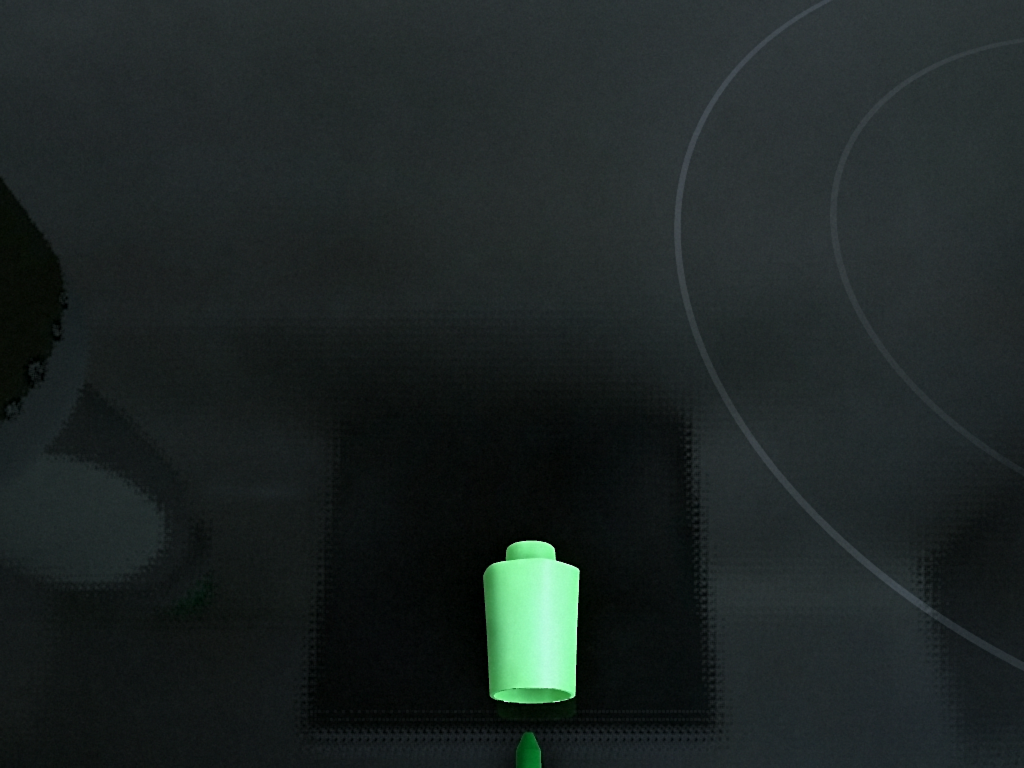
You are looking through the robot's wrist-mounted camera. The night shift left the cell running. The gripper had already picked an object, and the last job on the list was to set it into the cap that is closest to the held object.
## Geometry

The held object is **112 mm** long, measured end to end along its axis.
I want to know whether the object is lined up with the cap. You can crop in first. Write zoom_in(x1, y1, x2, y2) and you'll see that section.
zoom_in(450, 608, 610, 768)
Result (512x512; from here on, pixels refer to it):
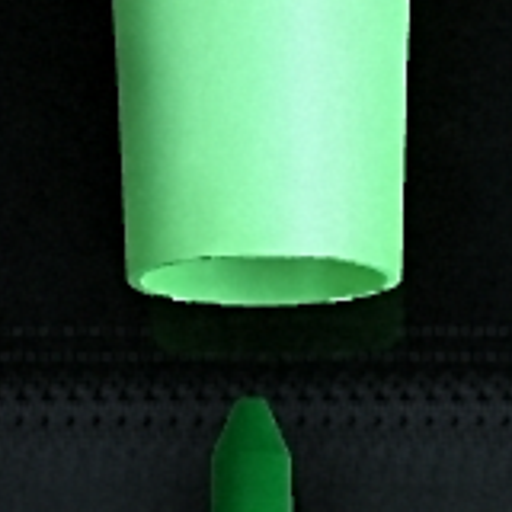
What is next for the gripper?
It's lined up and straight, so push it straight in.
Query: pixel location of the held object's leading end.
x=251, y=399
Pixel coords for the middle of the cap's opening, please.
x=264, y=281
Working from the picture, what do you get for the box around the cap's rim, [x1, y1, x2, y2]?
[141, 257, 387, 303]
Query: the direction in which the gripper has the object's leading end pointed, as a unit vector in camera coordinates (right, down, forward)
[0.00, -0.86, 0.51]
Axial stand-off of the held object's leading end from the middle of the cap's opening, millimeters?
7 mm
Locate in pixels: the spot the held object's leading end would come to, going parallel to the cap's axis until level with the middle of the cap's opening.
x=249, y=274
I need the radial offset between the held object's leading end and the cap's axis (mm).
2 mm
